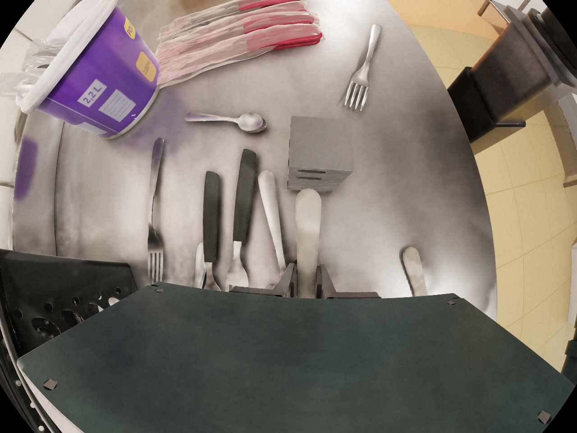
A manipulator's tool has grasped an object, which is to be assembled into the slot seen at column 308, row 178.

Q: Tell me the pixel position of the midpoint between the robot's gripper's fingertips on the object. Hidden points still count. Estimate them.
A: (306, 278)

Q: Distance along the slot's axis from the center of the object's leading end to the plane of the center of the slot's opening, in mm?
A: 9.7 mm

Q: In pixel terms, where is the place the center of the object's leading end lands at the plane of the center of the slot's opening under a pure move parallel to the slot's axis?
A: (309, 175)

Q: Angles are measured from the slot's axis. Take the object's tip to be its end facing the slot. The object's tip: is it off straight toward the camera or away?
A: Toward, by 3°.

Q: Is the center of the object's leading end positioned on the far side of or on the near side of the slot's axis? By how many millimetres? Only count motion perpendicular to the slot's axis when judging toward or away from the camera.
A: Hard to tell from this view: probably between 11.0 mm to the near side and 2.0 mm to the far side. A closer look or another angle would help.
